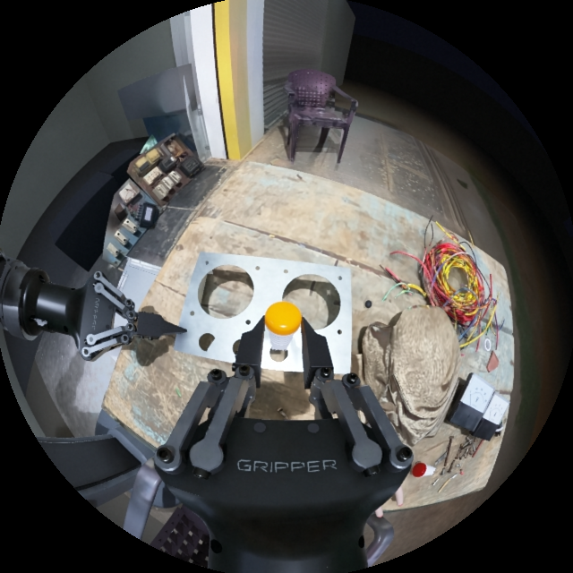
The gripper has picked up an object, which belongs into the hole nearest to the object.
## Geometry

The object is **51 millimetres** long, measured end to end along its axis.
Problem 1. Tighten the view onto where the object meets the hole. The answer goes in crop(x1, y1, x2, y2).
crop(230, 280, 330, 380)
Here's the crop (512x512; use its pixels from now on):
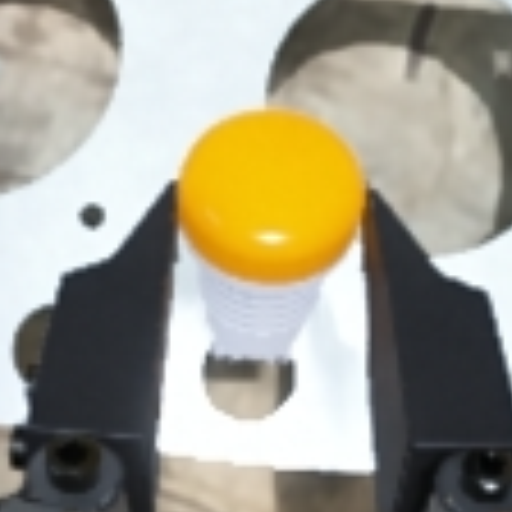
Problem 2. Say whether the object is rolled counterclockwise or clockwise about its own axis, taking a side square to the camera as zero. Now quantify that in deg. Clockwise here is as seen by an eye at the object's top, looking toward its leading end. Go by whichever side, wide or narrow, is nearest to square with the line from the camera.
5° counterclockwise
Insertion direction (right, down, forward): [-0.06, 0.40, 0.91]
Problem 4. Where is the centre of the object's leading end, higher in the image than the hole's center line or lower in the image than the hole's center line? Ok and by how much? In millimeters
4.0 mm higher
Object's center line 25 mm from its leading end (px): [262, 263]
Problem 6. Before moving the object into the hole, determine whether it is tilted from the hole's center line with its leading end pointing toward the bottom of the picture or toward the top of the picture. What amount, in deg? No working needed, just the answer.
21° down
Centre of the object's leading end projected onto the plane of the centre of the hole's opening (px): [249, 357]
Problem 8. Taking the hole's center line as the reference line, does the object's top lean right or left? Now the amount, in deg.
2° right
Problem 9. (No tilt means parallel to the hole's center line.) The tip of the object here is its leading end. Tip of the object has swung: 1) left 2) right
1
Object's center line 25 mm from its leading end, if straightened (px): [256, 317]
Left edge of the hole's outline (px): [197, 374]
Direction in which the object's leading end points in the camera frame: [-0.09, 0.71, 0.70]
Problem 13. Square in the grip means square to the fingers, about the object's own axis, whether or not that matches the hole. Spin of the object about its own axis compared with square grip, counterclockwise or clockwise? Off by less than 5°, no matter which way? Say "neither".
neither
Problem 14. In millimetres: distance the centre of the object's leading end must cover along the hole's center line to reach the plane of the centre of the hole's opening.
Can't tell exactly from nearly end-on: roughly 15 to 38 mm. A look from the side would help.
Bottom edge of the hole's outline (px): [247, 426]
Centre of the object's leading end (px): [252, 337]
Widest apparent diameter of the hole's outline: 101 px
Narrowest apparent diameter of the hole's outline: 100 px
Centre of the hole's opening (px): [248, 375]
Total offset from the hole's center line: 4.0 mm
